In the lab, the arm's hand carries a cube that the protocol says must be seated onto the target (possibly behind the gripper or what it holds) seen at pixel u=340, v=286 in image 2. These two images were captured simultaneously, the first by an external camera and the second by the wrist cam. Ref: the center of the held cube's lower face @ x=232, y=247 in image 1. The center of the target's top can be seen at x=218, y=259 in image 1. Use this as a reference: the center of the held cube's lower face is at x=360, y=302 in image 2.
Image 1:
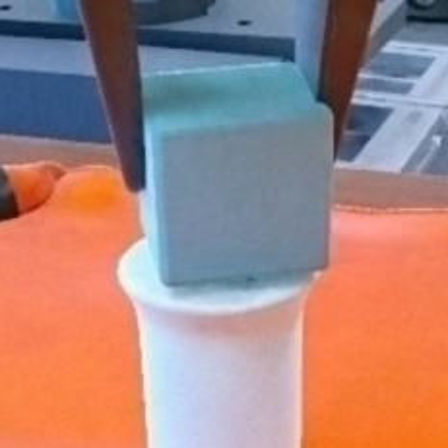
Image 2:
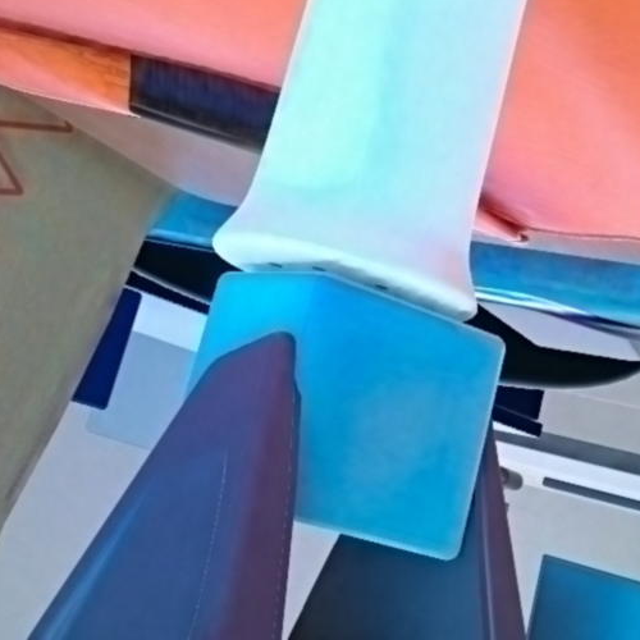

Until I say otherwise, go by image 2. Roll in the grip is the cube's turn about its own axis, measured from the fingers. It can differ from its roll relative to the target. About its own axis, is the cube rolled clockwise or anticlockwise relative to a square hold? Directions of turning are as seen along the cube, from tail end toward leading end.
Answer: anticlockwise
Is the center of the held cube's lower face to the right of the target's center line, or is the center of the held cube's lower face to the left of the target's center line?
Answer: right
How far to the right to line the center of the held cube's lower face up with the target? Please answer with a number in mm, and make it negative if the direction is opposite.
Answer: -2.4
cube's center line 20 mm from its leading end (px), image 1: x=228, y=112
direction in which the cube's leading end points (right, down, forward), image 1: [0.03, 0.82, 0.56]
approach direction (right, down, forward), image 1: [0.04, 0.83, 0.56]
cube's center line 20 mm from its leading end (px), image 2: x=310, y=490
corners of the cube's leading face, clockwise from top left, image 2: x=217, y=268, x=324, y=268, x=513, y=339, x=388, y=330
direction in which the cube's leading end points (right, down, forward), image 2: [0.26, -0.93, 0.26]
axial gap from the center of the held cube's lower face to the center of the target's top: 1.1 mm
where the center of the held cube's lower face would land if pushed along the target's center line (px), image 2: x=362, y=293
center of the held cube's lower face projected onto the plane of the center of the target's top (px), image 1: x=232, y=254
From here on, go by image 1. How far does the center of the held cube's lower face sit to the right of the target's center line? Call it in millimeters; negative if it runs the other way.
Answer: 2.0
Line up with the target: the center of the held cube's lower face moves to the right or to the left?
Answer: left
